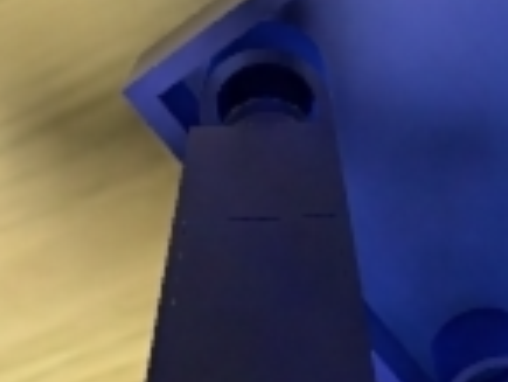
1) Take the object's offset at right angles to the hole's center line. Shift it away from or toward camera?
Toward

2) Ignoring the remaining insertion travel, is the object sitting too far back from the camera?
Yes.

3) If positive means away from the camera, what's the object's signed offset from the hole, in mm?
+5.2 mm

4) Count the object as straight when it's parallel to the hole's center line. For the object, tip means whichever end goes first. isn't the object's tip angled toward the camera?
yes
